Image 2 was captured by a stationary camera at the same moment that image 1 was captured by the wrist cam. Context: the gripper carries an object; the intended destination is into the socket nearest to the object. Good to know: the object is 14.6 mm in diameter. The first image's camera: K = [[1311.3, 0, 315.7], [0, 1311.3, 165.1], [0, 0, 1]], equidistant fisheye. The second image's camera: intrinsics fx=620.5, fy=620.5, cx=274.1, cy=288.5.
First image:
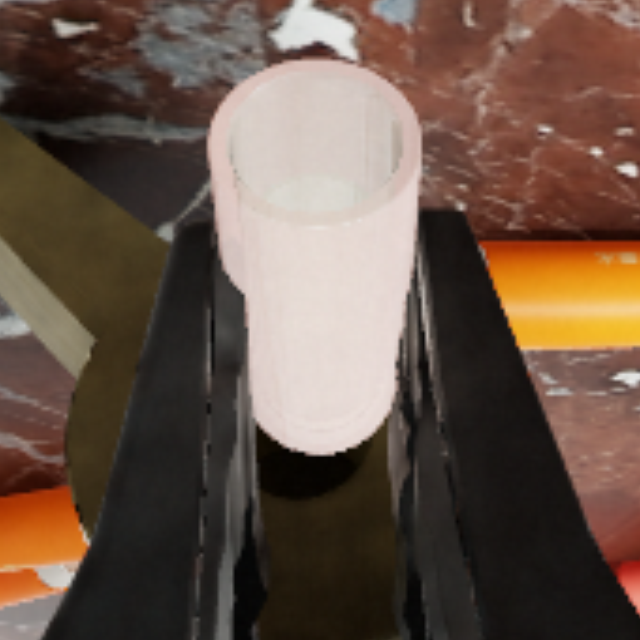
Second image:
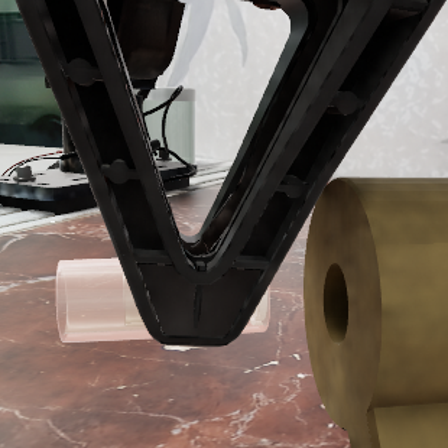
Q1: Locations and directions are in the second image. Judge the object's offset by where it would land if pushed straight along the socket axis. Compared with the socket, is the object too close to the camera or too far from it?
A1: Too far

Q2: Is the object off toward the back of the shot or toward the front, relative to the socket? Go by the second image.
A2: Toward the back

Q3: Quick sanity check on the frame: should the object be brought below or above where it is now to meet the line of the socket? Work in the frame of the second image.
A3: Below

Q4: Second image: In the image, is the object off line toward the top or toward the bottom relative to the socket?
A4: Toward the top
